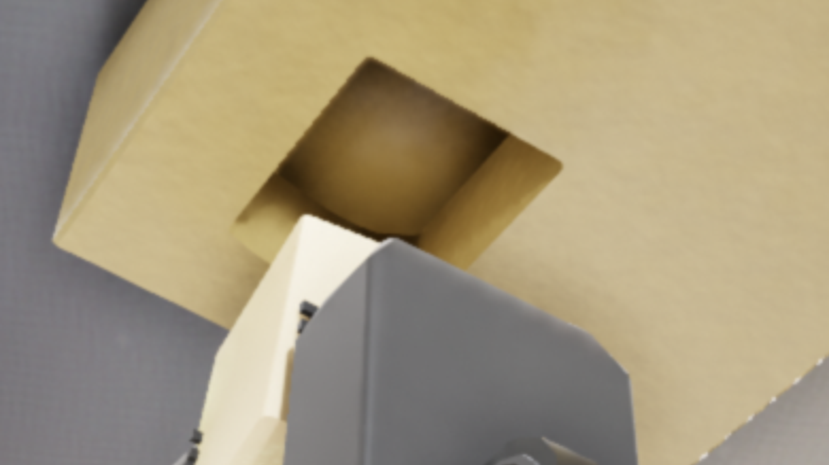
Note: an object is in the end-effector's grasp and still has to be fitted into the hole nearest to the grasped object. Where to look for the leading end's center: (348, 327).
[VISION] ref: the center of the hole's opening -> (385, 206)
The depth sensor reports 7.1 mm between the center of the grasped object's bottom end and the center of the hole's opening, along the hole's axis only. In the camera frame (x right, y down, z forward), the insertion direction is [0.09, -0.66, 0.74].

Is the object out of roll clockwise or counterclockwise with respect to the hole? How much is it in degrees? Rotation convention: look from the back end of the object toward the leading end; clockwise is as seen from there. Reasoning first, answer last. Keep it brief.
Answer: Across its leading end, its midline runs from (254, 291) to (440, 363)
Matched to the hole, that would run from (261, 283) to (432, 371)
So it's rolled about 8° counterclockwise
Answer: 8° counterclockwise
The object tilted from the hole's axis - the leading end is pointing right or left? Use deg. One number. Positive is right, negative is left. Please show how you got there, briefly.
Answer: Leading end at (348, 327)
10 mm back along its center line: (328, 449)
If it were straight, that would be at (339, 442)
The difference has a component of 10.8 px left
At about 16.51 px/mm, that's 10.8 / 16.51 = 0.7 mm
Its back end leans asin(0.7 / 10) = 4° that way, so its leading end points right
Answer: 4
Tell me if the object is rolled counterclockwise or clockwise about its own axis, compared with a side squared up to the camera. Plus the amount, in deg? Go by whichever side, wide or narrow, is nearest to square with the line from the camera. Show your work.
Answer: Across its leading end, its midline runs from (254, 291) to (440, 363)
Square to the camera, that would run from (248, 311) to (449, 344)
So it's rolled about 18° clockwise
Answer: 18° clockwise
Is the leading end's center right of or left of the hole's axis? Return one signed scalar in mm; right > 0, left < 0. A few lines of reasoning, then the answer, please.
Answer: Leading end at (348, 327), hole at (385, 206)
Gap along the axis ≈ 7.1 mm
Pushed straight in, it lands at (354, 255)
Its miss has a component of 28.0 px left
Scale that way ≈ 14.97 px/mm
Offset = 28.0 / 14.97 = 1.9 mm
Answer: -1.9
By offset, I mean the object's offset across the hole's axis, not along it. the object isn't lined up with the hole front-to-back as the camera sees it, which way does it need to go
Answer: forward, toward the camera
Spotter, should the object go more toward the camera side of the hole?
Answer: Yes
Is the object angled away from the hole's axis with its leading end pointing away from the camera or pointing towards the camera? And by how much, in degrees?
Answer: 4° towards
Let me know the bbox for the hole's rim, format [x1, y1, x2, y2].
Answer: [232, 59, 555, 323]
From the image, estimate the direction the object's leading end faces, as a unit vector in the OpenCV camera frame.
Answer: [0.15, -0.71, 0.69]
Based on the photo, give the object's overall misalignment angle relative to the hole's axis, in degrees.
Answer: 6
